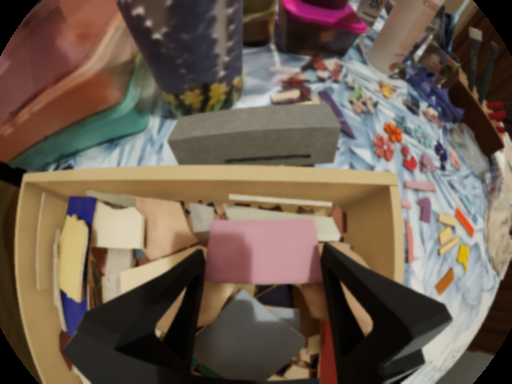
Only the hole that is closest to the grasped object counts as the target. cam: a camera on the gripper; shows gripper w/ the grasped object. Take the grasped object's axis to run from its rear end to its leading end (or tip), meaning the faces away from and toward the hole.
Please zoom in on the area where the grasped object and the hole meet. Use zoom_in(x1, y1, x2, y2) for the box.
zoom_in(160, 100, 340, 280)
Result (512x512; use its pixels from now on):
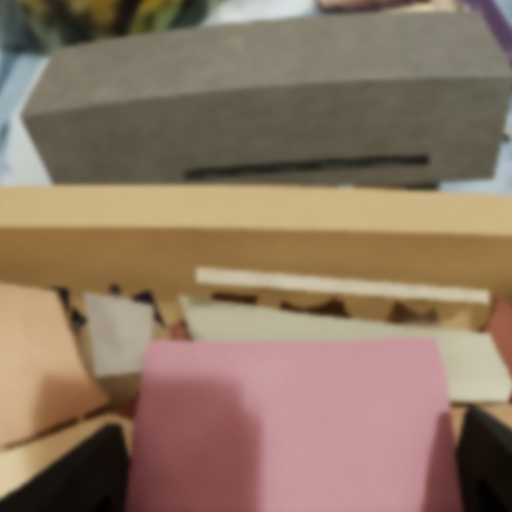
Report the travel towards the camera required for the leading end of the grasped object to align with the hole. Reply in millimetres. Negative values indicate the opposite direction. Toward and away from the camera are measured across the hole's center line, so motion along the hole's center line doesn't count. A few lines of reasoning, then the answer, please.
Leading end at [291, 343], hole at [305, 166]
Gap along the axis ≈ 52.7 mm
Pushed straight in, it lands at [290, 185]
Its miss has a component of 18.6 px further from the camera
Scale that way ≈ 2.55 px/mm
Offset = 18.6 / 2.55 = 7.3 mm
Answer: +7.3
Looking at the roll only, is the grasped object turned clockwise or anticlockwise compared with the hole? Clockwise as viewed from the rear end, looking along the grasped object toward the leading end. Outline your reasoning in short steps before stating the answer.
Across its leading end, its midline runs from [148, 343] to [434, 339]
Matched to the hole, that would run from [150, 347] to [436, 334]
So it's rolled about 4° clockwise
Answer: clockwise
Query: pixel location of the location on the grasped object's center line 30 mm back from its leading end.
[292, 466]
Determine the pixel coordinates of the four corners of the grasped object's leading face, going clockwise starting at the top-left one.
[147, 340], [436, 335], [433, 342], [150, 347]
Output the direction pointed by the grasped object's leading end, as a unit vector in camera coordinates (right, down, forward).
[0.01, -0.79, 0.61]
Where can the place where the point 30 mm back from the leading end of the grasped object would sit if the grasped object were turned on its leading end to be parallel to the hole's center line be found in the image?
[292, 465]
